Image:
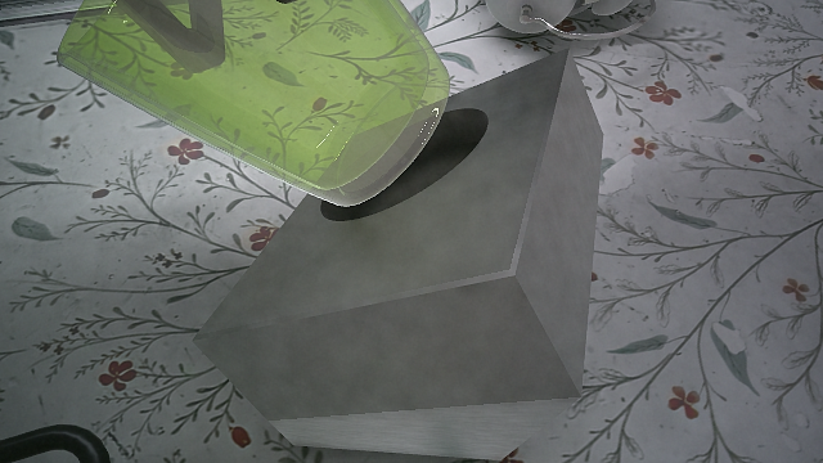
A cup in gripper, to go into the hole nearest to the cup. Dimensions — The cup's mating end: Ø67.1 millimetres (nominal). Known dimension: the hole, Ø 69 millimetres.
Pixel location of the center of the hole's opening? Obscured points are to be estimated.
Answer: (401, 161)
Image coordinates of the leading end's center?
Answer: (387, 135)
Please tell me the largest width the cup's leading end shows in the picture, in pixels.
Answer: 175 px
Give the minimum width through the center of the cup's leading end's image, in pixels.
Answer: 67 px
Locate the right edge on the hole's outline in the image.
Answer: (483, 111)
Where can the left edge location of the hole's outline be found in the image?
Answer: (320, 209)
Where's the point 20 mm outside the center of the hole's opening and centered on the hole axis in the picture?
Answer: (373, 113)
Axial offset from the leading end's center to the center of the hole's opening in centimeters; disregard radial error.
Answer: 1.07 cm
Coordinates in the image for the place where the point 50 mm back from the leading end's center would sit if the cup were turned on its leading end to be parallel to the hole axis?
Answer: (309, 3)
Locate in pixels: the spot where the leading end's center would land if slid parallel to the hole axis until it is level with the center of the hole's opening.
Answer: (402, 159)
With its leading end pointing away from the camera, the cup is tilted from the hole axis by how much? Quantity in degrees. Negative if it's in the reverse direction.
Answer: 8
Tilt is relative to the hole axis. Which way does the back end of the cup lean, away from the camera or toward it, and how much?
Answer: Toward the camera, 8 degrees.
